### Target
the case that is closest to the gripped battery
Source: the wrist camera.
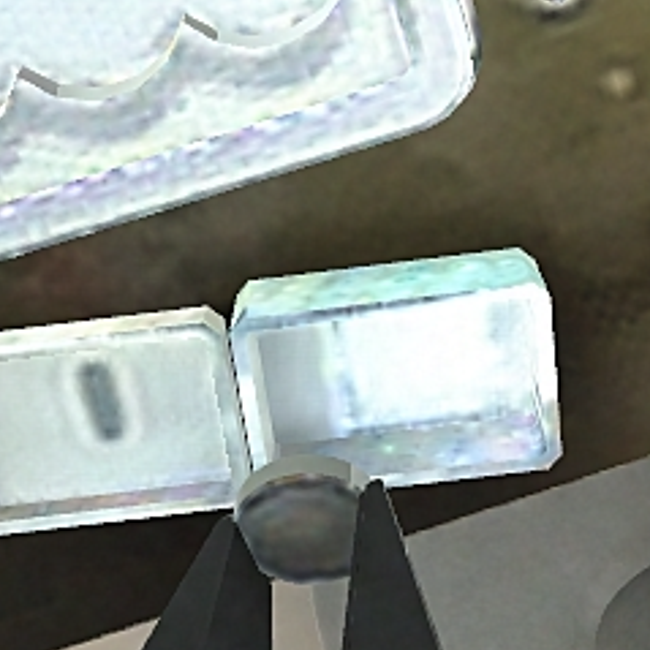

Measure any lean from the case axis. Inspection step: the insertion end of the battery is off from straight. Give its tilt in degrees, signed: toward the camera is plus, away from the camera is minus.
12°

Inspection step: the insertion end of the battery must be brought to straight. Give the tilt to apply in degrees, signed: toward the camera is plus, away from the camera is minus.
-12°

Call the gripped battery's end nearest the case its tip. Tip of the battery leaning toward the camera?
Yes

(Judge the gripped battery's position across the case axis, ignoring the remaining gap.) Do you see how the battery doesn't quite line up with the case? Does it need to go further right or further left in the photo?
It needs to go further right.

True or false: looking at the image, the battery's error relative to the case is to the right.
False

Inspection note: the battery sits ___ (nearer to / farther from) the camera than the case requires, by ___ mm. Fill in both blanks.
Farther from, 2 mm
